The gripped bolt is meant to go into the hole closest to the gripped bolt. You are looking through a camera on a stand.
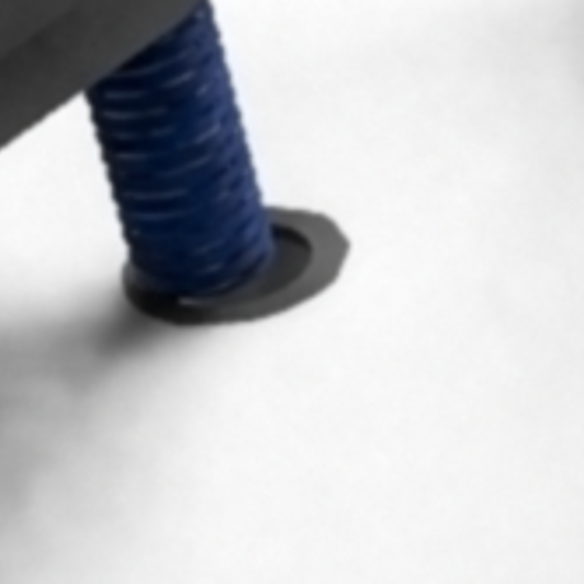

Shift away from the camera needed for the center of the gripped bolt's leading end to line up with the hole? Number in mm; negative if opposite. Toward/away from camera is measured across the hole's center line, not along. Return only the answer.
0.2
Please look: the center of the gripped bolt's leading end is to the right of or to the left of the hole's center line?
left
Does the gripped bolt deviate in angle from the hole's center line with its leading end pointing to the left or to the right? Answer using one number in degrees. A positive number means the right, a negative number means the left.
2
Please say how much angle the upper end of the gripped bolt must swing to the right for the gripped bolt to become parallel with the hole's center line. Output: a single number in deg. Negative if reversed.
2
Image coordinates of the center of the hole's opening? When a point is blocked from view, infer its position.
(235, 264)
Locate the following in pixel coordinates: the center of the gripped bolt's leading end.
(205, 265)
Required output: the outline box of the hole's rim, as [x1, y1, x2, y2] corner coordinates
[157, 223, 313, 305]
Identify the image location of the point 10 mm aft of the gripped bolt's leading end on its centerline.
(164, 112)
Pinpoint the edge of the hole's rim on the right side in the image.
(312, 247)
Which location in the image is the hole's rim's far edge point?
(226, 226)
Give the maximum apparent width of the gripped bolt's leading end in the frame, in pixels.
145 px
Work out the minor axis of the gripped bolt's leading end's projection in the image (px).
70 px
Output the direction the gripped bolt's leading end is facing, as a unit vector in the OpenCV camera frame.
[0.26, 0.85, 0.46]
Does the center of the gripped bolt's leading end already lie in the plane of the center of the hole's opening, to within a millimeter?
yes
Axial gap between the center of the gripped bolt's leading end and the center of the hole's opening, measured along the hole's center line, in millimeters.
0.5 mm
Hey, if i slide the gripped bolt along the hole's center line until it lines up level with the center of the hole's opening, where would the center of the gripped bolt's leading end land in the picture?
(206, 272)
